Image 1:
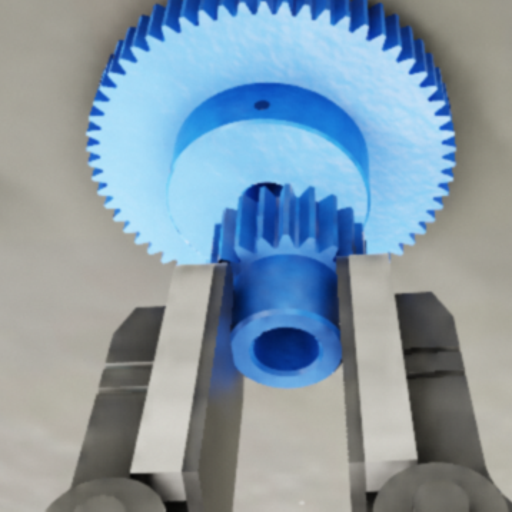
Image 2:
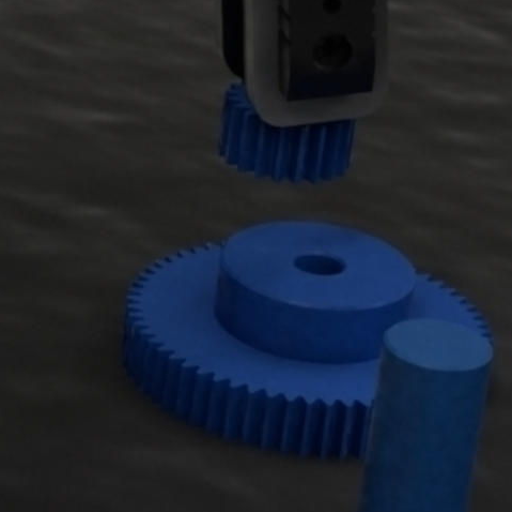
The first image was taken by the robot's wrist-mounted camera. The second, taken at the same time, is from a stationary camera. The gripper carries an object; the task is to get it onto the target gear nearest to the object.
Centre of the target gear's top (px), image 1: (267, 204)
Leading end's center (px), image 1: (289, 242)
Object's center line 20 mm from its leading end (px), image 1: (286, 351)
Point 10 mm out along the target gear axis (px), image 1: (264, 247)
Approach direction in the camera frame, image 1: [0.02, -0.62, 0.78]
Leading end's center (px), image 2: (283, 157)
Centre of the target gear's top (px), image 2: (318, 262)
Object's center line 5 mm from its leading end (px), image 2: (287, 129)
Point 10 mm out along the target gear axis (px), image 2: (326, 208)
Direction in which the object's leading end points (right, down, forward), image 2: [-0.12, 0.92, 0.38]
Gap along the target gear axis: 16.9 mm
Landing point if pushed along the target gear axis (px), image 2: (270, 250)
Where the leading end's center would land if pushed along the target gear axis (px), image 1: (292, 168)
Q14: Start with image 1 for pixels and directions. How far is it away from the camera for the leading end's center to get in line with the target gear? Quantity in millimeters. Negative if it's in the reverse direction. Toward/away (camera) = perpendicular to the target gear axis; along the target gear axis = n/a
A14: 7.6
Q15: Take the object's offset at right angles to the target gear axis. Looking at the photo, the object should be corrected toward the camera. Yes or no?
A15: No
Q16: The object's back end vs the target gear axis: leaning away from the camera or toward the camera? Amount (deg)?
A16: Away, 0.3 degrees
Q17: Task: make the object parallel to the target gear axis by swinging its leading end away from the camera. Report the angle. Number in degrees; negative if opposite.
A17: 0.3
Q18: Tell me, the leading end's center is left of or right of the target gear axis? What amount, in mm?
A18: Right, 3.6 mm
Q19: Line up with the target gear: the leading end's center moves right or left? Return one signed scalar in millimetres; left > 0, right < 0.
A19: 3.6
